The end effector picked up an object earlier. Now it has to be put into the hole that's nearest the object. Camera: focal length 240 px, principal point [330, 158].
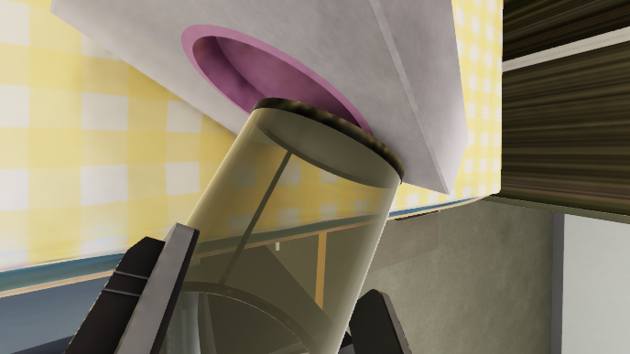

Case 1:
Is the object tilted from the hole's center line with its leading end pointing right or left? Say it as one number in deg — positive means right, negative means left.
-1
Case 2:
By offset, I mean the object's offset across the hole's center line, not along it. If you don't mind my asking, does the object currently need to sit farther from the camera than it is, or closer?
closer
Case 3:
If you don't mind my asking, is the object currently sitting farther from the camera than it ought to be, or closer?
farther
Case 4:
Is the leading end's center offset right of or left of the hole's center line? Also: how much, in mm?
Right, 28 mm
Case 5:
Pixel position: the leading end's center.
[327, 146]
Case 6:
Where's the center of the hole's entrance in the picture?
[282, 109]
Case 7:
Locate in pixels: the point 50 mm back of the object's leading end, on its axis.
[284, 237]
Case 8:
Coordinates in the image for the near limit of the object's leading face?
[353, 123]
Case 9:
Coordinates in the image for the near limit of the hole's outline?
[288, 63]
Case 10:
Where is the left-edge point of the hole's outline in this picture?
[197, 63]
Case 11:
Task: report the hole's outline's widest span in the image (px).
198 px
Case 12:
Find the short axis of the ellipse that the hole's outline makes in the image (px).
63 px
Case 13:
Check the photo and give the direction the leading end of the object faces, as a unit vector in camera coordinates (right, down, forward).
[0.41, -0.88, 0.24]
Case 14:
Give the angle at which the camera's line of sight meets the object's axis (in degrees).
74°
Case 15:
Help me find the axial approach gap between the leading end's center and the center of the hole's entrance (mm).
2 mm
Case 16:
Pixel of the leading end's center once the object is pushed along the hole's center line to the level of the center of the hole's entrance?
[329, 142]
